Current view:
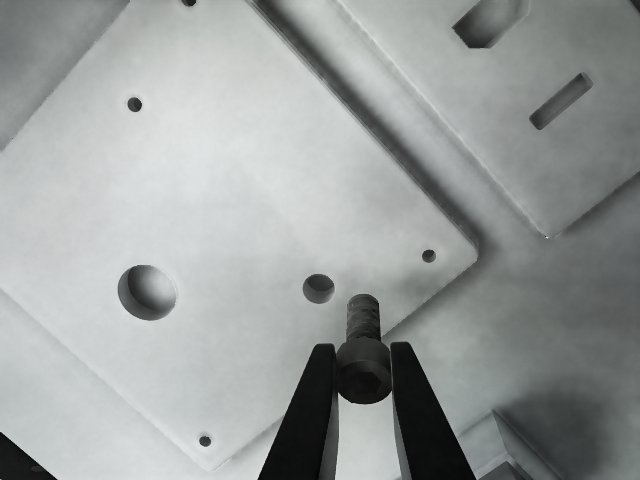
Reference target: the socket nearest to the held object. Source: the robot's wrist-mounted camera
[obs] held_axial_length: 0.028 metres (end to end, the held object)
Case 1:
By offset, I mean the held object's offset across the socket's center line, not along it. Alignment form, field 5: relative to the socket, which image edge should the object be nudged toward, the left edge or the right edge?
Left edge
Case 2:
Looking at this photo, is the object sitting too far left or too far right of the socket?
It's sitting too far right.
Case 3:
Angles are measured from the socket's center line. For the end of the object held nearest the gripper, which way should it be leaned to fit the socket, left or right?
left
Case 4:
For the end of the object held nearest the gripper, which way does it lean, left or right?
right
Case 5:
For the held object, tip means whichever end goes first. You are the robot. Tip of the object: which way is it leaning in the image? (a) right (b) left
b
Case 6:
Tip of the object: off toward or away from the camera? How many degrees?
Toward, 12.2°
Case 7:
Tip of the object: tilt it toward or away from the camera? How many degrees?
Away, 12.2°
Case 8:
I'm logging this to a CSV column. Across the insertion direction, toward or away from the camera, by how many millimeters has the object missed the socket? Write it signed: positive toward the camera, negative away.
2.7
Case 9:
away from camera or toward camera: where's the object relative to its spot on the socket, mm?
toward camera, 2.7 mm
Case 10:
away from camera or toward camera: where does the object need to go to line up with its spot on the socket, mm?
away from camera, 2.7 mm
